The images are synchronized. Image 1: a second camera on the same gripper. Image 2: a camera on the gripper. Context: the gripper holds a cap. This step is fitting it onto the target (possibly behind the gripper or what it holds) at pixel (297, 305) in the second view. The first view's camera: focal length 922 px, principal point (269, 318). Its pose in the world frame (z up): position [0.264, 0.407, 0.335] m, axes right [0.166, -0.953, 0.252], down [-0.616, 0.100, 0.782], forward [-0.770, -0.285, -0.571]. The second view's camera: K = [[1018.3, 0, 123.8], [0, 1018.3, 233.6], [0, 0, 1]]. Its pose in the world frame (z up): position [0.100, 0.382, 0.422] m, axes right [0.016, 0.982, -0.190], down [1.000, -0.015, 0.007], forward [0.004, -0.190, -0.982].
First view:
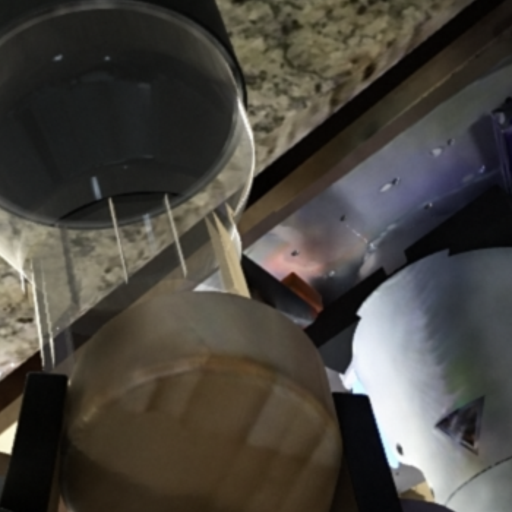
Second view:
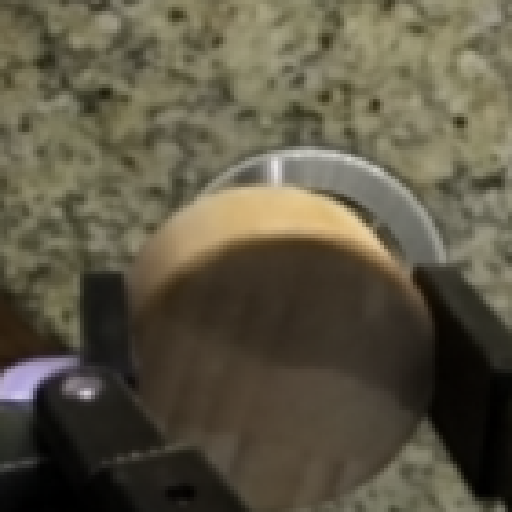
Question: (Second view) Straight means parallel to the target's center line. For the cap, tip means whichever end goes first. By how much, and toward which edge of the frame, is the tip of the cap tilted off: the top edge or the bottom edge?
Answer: 19° toward the top edge

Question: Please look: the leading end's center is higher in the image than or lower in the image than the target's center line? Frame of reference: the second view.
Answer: lower

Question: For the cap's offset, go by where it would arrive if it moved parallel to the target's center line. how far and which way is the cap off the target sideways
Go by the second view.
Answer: 6.7 mm left

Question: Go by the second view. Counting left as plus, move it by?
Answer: -6.7 mm

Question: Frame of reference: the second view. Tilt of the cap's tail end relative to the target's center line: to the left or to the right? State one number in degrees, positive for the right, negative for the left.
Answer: 13

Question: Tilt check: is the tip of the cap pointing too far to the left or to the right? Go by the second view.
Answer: left

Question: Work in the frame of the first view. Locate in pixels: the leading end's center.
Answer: (200, 399)

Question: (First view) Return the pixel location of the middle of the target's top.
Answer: (150, 343)

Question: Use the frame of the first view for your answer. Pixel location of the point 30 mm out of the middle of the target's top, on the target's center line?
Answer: (180, 475)

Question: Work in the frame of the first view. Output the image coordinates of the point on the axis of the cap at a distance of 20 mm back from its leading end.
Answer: (202, 470)

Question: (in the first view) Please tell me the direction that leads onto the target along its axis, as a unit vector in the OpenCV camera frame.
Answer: [-0.25, -0.78, 0.57]

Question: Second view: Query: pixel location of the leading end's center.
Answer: (256, 319)

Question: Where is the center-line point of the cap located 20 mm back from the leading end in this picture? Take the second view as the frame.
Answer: (278, 372)

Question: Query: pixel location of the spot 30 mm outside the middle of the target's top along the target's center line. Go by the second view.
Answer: (293, 319)

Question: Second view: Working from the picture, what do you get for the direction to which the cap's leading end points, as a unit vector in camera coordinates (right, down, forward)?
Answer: [-0.04, -0.33, 0.94]

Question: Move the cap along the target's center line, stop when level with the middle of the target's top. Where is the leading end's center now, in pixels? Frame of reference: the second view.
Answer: (261, 311)

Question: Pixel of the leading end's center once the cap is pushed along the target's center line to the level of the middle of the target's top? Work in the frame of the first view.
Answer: (184, 336)

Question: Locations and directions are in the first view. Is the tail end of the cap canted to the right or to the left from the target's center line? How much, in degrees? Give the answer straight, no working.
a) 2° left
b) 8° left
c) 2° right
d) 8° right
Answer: b

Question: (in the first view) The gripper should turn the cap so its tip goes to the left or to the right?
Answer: So the tip goes to the left.

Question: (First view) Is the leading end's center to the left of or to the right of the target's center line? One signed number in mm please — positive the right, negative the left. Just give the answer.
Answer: 6.9

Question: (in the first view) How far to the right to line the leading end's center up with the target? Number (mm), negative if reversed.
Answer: -6.9
